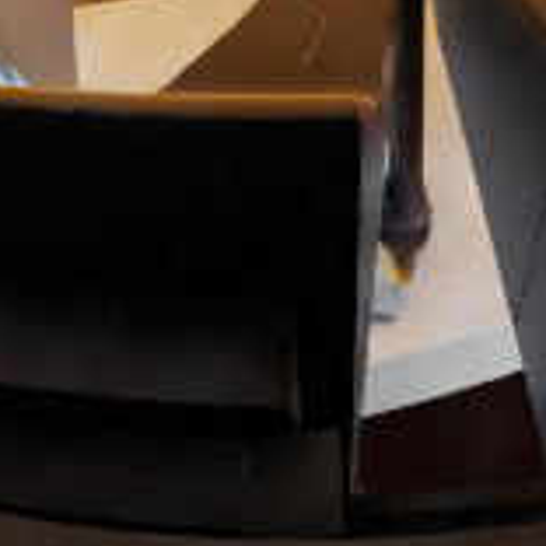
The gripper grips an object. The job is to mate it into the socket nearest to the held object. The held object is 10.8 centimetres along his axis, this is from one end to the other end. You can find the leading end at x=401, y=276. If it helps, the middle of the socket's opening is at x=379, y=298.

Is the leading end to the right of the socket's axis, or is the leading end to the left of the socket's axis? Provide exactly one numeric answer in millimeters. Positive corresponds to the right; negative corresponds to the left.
+4

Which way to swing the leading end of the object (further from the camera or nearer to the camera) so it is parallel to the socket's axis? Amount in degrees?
Further, 21°

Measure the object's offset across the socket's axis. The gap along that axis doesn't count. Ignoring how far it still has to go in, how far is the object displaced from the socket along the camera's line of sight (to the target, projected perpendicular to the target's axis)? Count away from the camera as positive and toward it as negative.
+3 mm

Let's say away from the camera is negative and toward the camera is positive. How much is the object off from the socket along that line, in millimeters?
-3 mm
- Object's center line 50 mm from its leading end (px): x=409, y=27
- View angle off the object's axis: 43°
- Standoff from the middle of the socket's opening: 3 mm
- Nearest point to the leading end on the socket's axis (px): x=379, y=293
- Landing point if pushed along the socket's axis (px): x=401, y=282
